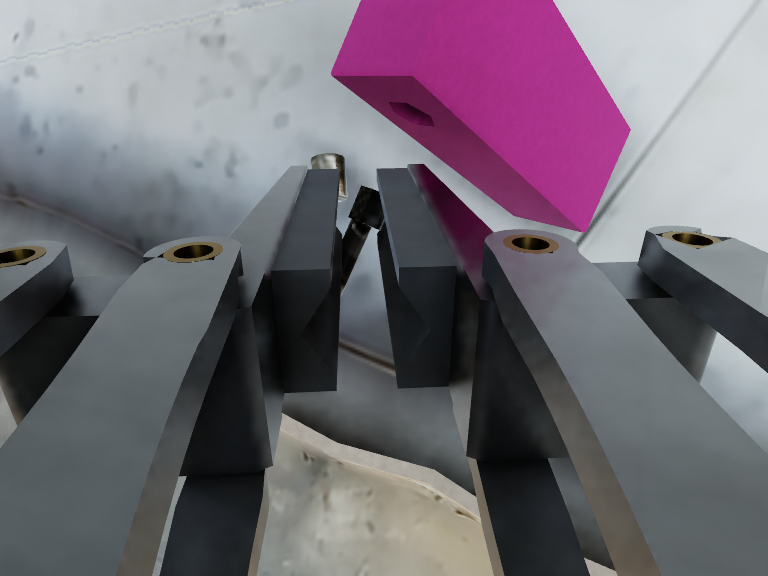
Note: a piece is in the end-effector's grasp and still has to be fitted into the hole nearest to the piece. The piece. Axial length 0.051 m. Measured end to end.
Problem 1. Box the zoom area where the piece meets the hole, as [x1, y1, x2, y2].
[260, 80, 510, 330]
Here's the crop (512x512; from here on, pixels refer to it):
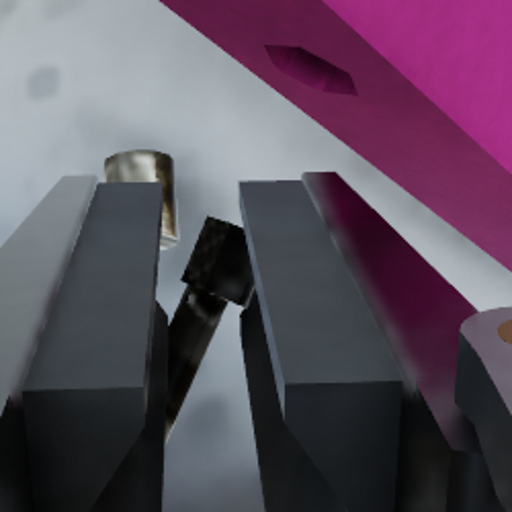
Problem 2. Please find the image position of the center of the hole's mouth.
[311, 70]
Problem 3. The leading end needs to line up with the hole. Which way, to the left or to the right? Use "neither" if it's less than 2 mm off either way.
neither
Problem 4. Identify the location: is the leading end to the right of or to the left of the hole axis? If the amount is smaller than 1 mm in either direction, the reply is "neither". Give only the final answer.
neither
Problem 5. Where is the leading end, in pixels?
[241, 230]
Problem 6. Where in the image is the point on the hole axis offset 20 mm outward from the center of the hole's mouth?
[245, 226]
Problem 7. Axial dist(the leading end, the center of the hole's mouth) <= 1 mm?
No
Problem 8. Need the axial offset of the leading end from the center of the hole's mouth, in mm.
20.3 mm
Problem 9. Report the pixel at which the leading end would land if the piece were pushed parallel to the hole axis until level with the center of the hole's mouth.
[307, 74]
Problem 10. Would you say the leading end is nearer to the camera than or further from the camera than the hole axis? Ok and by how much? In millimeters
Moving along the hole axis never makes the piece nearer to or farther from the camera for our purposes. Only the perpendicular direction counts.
Further, 2.0 mm
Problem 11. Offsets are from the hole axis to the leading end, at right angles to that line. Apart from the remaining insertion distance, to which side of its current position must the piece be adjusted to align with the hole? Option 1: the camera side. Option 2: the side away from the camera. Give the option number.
1
